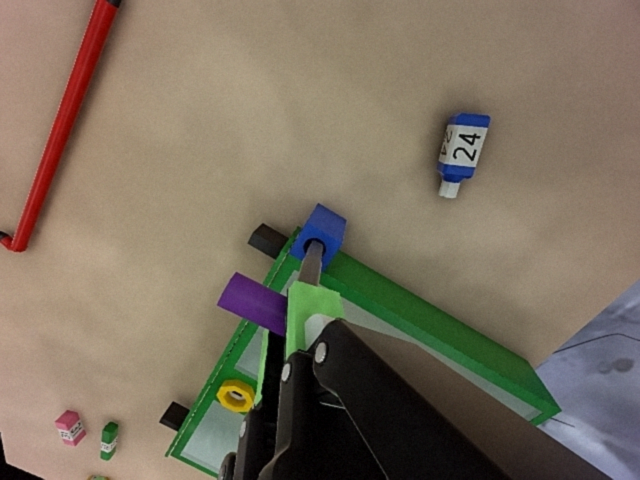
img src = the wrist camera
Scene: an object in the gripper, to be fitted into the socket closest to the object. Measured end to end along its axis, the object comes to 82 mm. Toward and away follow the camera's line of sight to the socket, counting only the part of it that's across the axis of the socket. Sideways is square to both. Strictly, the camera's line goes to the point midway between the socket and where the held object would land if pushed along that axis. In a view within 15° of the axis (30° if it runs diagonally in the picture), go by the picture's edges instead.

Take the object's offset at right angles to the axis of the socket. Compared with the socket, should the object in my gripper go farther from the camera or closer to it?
It should go farther from the camera.

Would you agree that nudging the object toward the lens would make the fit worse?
Yes

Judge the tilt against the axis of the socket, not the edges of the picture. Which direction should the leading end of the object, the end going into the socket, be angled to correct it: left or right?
right

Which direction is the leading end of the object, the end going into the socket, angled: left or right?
left
